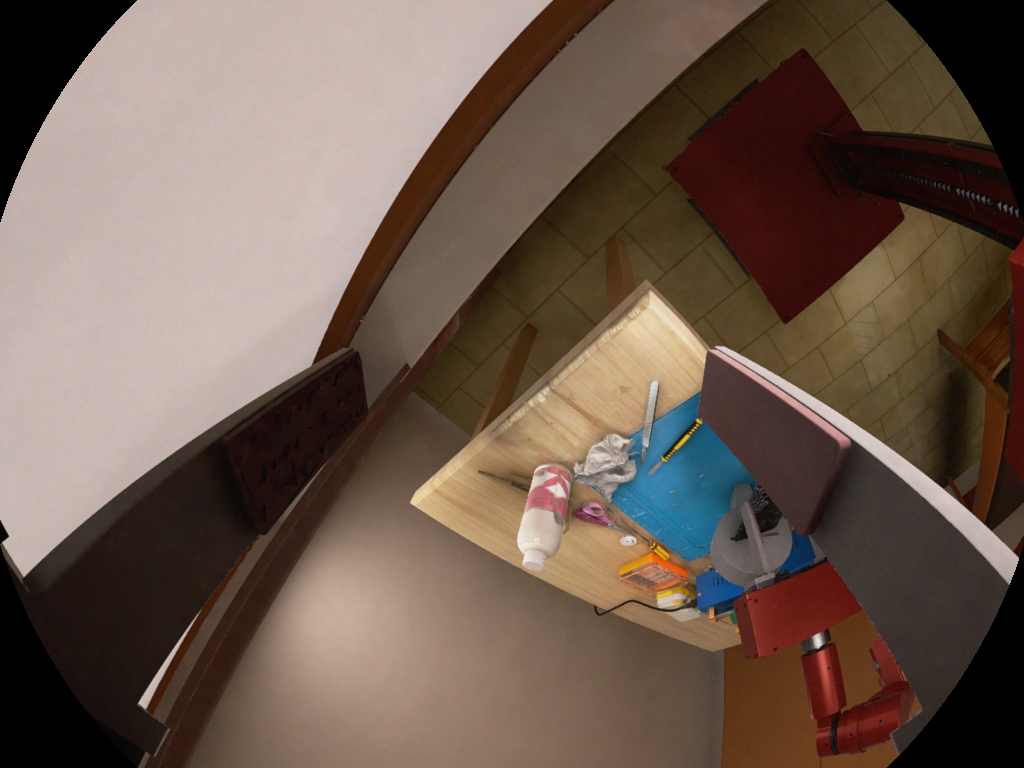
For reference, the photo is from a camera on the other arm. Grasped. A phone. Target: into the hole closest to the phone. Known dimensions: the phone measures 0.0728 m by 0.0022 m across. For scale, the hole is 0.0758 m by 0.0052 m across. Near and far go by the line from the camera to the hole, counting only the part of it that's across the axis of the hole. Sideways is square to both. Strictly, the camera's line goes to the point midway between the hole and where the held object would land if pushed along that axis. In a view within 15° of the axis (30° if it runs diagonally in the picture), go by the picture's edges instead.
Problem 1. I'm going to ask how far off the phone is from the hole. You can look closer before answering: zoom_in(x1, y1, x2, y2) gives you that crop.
zoom_in(690, 450, 790, 550)
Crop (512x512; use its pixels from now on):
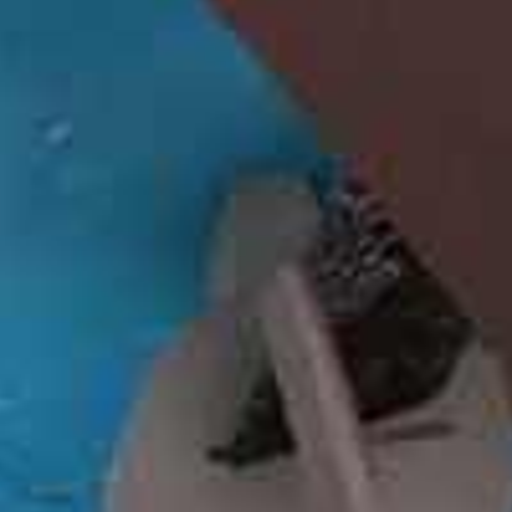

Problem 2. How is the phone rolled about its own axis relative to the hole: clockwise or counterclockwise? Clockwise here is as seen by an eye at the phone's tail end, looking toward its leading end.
Counterclockwise

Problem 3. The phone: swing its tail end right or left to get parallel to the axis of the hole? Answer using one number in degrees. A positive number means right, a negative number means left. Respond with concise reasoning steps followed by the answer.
Leading end at (332, 434)
50 mm back along its center line: (382, 328)
If it were straight, that would be at (381, 326)
The difference has a component of 1.8 px right
At about 3.6 px/mm, that's 1.8 / 3.6 = 0.5 mm
Its tail end leans asin(0.5 / 50) = 1° that way, so its leading end points left
Final answer: -1
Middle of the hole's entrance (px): (332, 442)
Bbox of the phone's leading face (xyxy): [228, 398, 429, 470]
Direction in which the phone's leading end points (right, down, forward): [0.21, 0.82, 0.54]
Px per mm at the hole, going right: 3.4
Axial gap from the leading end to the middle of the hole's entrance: 1.1 mm
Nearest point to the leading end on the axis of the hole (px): (334, 440)
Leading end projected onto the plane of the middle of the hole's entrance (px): (330, 436)
